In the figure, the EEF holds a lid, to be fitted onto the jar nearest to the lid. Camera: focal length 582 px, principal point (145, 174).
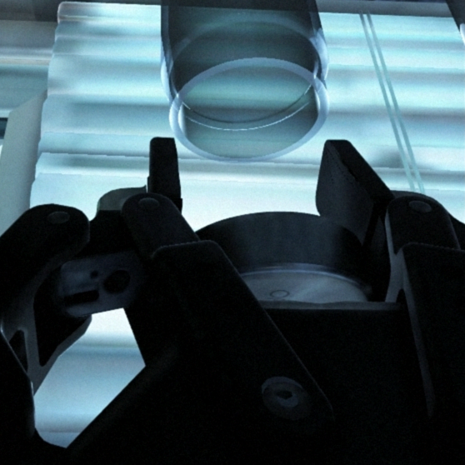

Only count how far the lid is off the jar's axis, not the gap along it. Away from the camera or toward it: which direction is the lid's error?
Away from the camera.

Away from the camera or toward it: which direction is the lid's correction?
Toward the camera.

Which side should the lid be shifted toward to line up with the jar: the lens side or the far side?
the lens side
